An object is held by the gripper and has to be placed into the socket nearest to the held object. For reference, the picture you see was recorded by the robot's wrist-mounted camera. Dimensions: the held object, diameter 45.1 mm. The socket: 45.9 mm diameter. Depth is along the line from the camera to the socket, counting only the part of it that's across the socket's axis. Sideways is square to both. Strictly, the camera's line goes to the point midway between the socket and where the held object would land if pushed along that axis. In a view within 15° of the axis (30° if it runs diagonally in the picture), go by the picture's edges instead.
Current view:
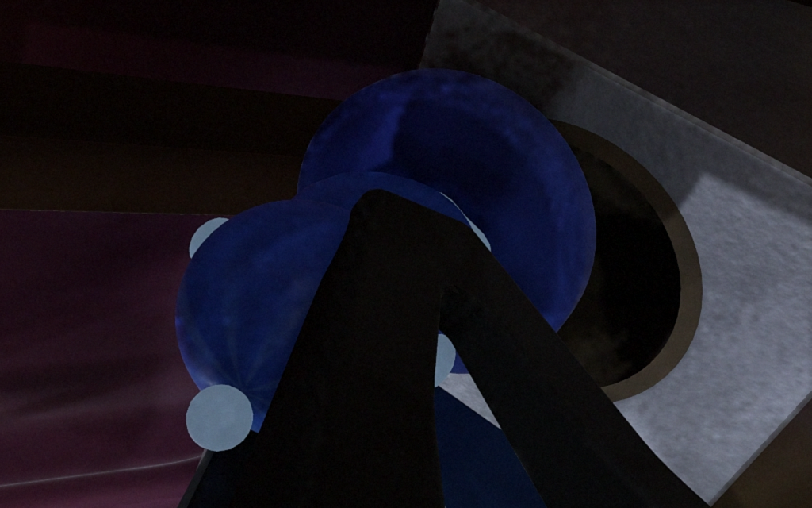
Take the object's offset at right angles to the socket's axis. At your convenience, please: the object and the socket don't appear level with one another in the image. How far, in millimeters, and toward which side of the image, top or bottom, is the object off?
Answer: Toward the top, 15.4 mm

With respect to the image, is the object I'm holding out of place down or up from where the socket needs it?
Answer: up

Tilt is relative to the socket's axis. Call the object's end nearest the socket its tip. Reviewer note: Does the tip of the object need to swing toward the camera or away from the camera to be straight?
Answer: The tip needs to swing 8° toward the camera.
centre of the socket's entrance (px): (538, 270)
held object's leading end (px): (445, 221)
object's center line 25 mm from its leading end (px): (363, 289)
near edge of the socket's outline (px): (637, 188)
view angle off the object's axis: 31 deg
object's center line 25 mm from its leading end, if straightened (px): (346, 299)
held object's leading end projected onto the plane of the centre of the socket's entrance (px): (492, 184)
